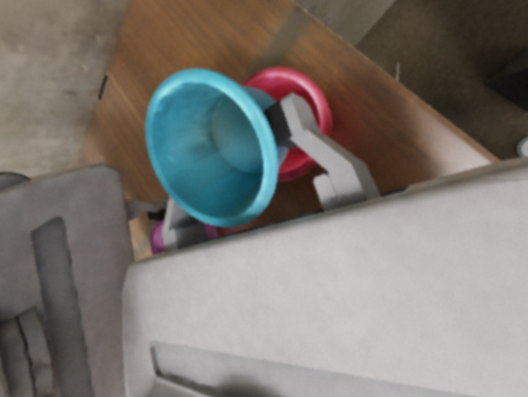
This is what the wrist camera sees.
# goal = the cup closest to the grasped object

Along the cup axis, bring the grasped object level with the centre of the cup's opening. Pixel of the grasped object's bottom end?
(253, 132)
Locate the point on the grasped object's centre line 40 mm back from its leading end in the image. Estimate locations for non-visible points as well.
(207, 151)
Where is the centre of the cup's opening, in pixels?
(271, 125)
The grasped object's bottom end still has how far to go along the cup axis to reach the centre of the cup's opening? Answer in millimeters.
6.2 mm
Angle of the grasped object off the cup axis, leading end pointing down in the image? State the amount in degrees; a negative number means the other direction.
-9.3
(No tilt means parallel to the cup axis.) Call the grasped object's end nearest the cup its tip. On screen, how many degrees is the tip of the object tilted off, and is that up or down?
9.3°, up
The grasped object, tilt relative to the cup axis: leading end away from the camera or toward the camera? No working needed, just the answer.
away
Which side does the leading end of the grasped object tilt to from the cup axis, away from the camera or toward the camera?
away
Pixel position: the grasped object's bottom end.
(248, 132)
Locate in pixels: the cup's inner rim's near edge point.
(319, 120)
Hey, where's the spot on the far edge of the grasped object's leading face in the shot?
(213, 136)
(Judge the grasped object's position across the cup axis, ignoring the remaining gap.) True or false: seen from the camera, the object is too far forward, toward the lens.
False
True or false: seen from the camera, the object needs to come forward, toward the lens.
True
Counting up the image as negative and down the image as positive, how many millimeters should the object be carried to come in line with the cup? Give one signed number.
-2.7 mm
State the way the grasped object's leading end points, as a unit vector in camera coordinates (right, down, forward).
[0.47, -0.27, 0.84]
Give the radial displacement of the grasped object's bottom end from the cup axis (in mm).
13.7 mm
